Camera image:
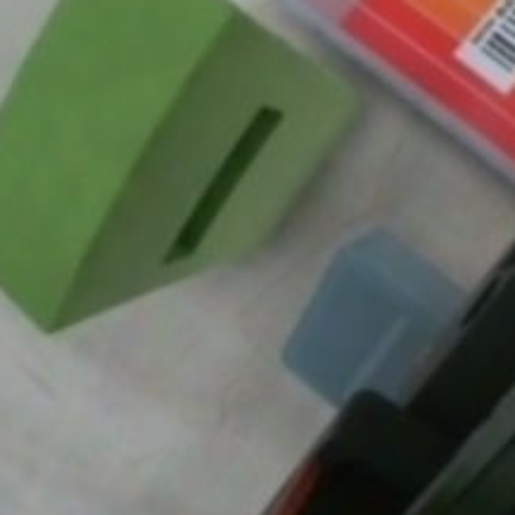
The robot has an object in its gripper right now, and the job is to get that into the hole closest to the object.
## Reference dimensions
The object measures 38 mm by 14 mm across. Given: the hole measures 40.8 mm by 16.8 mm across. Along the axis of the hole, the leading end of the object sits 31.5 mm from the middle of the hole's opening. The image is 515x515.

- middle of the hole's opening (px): (222, 186)
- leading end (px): (320, 291)
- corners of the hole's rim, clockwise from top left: (262, 105), (286, 112), (192, 255), (159, 266)
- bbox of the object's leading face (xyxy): [274, 218, 373, 358]
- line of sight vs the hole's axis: 72°
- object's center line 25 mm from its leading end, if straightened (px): (415, 361)
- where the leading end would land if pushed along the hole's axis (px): (208, 203)
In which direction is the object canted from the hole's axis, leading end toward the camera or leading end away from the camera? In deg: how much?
away, 6°
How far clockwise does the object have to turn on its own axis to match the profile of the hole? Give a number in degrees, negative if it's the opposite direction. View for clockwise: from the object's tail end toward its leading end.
+23
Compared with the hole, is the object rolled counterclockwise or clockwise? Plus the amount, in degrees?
counterclockwise, 23°
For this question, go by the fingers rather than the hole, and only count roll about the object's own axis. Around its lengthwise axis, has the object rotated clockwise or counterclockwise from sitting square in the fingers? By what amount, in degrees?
counterclockwise, 18°
